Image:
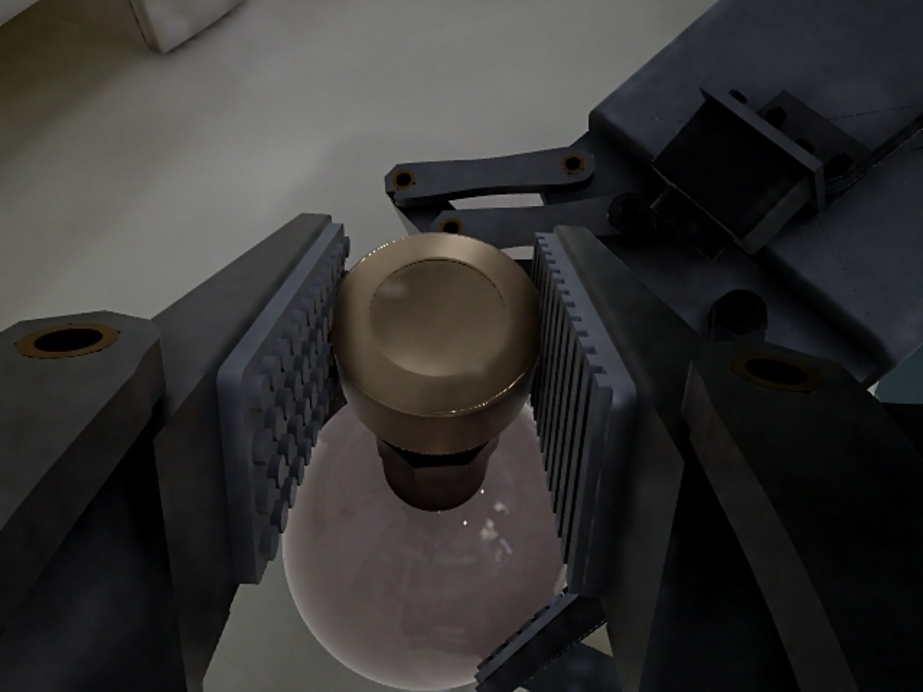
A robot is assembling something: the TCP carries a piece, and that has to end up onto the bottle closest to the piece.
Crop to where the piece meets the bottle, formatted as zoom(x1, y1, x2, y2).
zoom(240, 230, 620, 610)
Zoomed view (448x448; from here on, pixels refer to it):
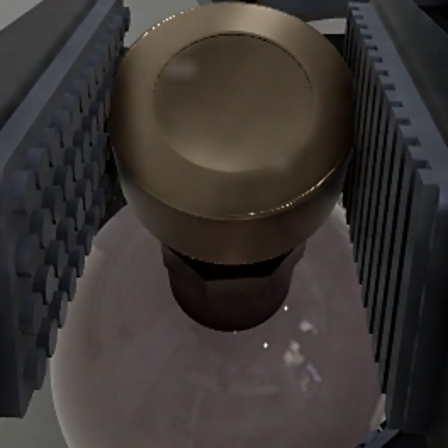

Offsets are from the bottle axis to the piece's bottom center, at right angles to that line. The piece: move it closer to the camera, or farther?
Farther

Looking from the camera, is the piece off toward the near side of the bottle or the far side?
Near side
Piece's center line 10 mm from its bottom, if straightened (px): (234, 119)
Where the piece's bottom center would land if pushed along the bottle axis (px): (230, 222)

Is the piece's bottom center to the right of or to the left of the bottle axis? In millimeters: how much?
Left, 0.4 mm
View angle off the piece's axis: 28 degrees
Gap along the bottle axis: 20.1 mm
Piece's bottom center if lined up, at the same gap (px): (236, 143)
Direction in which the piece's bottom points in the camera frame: [-0.03, 0.49, 0.87]
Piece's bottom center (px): (232, 159)
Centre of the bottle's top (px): (233, 208)
